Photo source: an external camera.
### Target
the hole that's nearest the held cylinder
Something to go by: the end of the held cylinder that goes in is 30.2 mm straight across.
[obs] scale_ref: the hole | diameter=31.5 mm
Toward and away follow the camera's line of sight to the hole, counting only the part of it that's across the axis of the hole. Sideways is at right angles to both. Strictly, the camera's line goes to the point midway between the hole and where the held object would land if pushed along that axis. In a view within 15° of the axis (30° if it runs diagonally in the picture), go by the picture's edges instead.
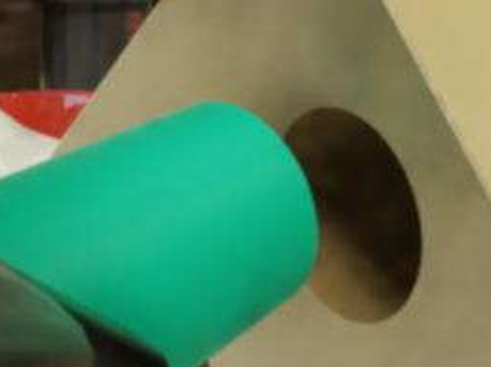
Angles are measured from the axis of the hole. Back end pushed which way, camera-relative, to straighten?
Away from the camera.
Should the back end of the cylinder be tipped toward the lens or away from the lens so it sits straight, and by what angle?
Away from the lens, 7°
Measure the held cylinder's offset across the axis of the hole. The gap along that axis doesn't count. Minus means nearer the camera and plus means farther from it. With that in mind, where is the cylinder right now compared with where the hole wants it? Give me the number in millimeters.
+4.3 mm
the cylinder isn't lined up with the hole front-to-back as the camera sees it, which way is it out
back, away from the camera
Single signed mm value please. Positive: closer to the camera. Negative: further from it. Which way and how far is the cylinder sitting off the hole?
-4.3
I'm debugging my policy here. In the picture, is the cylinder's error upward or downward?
Upward
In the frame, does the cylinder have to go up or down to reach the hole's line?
It has to go down in the frame.
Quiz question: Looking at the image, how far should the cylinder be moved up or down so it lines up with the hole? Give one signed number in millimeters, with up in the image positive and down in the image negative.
-6.4 mm
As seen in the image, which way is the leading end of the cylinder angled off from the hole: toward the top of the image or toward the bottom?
top
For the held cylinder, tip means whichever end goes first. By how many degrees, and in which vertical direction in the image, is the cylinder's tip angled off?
10° up
